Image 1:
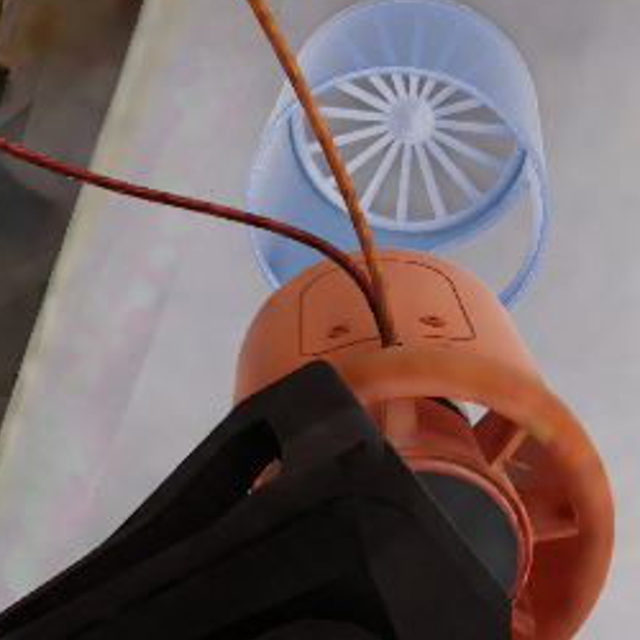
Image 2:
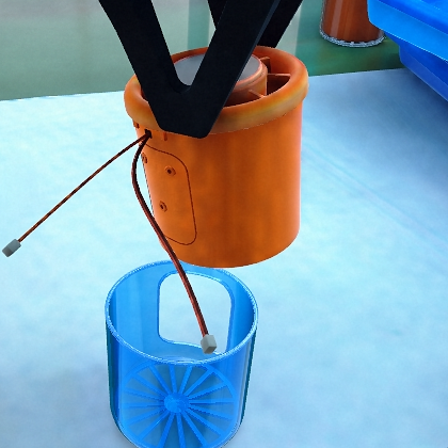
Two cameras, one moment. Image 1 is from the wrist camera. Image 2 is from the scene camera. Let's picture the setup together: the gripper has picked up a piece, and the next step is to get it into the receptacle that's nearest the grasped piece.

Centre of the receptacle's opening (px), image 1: (397, 216)
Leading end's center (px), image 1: (380, 382)
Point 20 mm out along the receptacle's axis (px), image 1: (391, 262)
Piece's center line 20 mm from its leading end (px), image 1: (390, 435)
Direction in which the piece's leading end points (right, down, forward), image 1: [-0.11, -0.45, 0.89]
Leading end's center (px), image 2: (227, 227)
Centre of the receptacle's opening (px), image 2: (181, 307)
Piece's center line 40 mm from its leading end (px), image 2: (217, 124)
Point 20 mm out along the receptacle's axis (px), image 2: (182, 265)
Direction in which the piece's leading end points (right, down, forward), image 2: [0.16, 0.84, 0.52]
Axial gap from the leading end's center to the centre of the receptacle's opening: 31 mm
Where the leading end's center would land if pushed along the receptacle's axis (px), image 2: (222, 292)
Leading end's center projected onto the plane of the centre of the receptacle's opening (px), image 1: (391, 304)
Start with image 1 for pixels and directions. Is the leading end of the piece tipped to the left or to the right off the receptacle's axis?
Left
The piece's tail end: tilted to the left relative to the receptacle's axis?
No
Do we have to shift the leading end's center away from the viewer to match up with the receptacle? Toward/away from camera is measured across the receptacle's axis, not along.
No
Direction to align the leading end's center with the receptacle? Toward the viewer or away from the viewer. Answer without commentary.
Toward
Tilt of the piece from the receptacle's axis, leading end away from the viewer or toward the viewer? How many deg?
Away, 5°
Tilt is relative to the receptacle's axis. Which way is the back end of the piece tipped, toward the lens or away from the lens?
Toward the lens
